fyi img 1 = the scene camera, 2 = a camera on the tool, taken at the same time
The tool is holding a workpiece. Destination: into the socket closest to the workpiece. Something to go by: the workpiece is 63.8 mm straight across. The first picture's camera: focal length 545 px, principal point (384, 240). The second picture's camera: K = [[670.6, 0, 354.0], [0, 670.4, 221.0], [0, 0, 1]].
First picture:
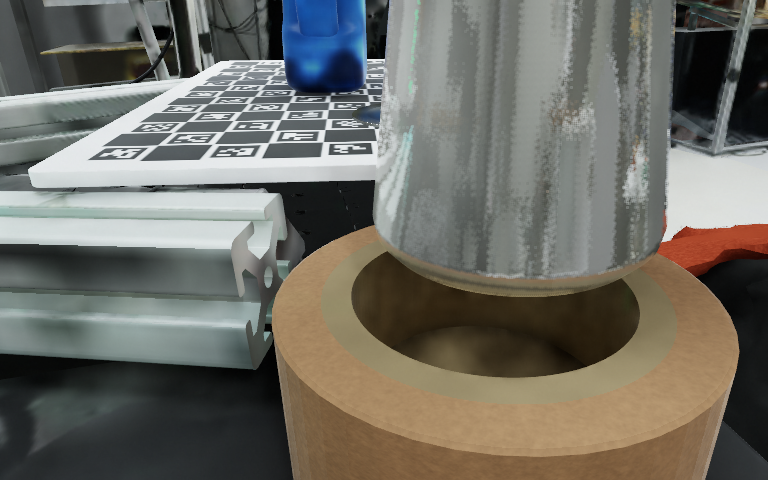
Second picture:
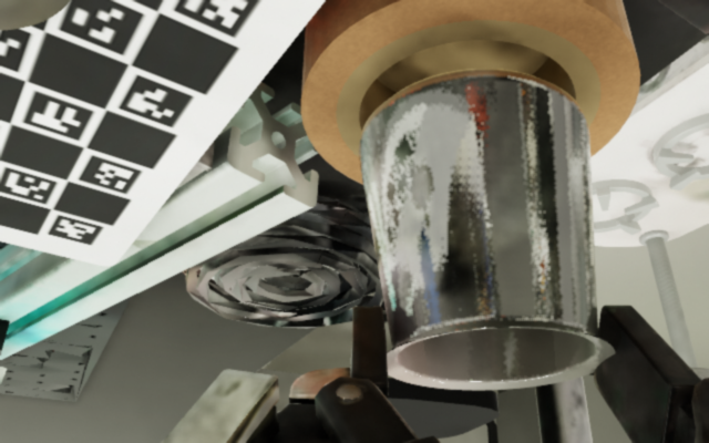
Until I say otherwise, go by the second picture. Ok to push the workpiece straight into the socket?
Not yet. Shift the workpiece 1 mm left and 7 mm farther from the camera. Then guide it straight in.
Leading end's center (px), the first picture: (509, 236)
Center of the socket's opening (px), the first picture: (488, 288)
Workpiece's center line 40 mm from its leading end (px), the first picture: (517, 57)
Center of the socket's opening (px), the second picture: (465, 116)
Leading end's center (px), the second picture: (469, 131)
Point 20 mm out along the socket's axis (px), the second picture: (470, 171)
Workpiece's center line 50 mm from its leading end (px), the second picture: (483, 294)
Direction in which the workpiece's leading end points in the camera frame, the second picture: [0.01, -0.89, 0.46]
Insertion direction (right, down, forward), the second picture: [0.01, -0.87, 0.49]
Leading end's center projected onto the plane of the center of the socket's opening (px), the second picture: (466, 101)
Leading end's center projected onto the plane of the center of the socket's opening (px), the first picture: (507, 277)
